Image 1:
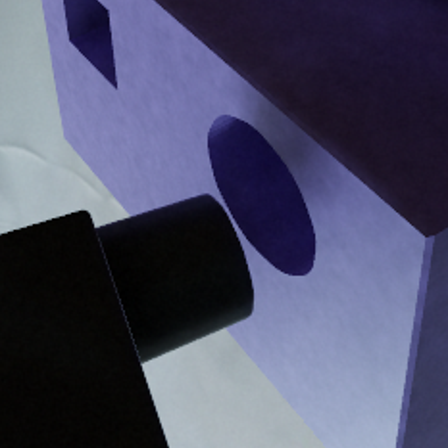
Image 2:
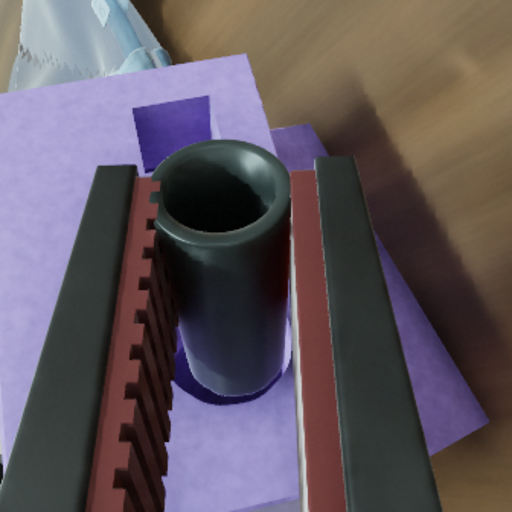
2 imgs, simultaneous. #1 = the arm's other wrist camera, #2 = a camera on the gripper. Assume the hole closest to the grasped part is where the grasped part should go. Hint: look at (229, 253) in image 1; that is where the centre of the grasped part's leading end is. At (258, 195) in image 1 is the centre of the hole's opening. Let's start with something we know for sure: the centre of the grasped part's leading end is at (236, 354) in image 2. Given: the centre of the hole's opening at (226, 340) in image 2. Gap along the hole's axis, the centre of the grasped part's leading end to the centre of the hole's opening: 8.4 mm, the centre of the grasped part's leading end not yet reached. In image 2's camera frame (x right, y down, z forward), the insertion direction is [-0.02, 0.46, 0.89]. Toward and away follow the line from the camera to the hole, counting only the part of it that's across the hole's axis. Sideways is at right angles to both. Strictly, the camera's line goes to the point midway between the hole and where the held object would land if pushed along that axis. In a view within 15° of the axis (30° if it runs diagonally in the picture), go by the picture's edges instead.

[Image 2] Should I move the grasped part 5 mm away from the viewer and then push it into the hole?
No. Swing the grasped part's back end 4 deg to the right and 12 deg toward the viewer, pivoting on its leading end. Then make that move, and guide it straight in.
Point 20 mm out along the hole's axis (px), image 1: (122, 272)
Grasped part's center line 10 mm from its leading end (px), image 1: (150, 282)
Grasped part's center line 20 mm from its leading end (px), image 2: (228, 278)
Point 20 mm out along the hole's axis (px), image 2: (225, 294)
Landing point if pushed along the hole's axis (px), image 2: (235, 370)
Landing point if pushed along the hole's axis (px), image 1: (285, 220)
